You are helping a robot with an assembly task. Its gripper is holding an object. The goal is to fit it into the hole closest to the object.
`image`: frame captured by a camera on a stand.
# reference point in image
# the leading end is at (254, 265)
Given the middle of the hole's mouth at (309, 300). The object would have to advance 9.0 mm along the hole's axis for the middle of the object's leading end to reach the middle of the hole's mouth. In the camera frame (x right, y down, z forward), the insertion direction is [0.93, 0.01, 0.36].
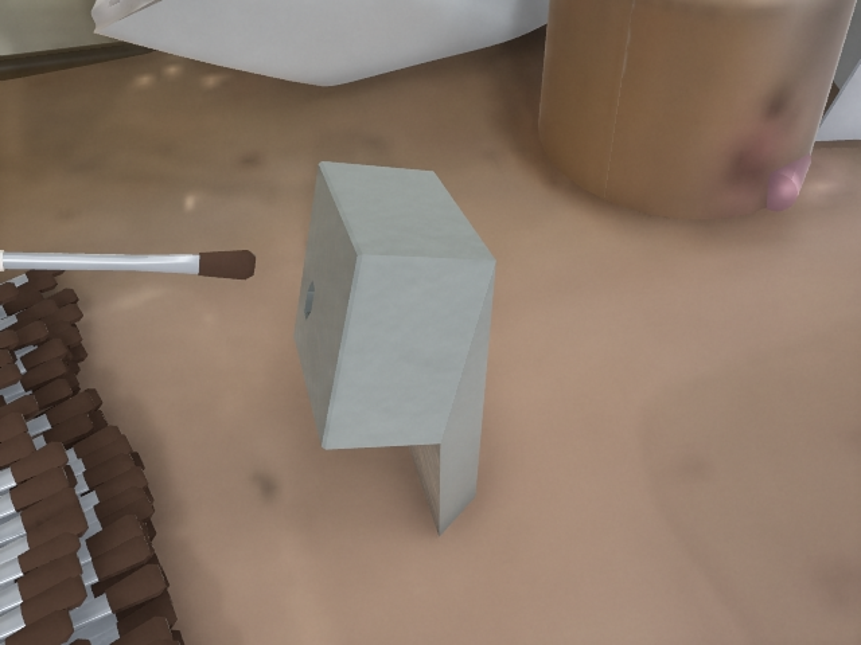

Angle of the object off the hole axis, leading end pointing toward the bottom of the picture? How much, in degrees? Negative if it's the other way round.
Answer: -1
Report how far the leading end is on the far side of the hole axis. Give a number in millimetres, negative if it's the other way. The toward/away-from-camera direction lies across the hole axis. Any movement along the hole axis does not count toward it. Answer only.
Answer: 6.6
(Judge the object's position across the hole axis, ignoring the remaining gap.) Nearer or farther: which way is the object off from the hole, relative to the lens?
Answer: Farther
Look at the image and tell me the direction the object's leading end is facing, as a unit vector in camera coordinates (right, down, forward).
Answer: [0.93, -0.01, 0.36]
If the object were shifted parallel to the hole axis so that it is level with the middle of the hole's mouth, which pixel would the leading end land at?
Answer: (302, 267)
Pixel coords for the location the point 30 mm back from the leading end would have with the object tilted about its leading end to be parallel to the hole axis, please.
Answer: (77, 258)
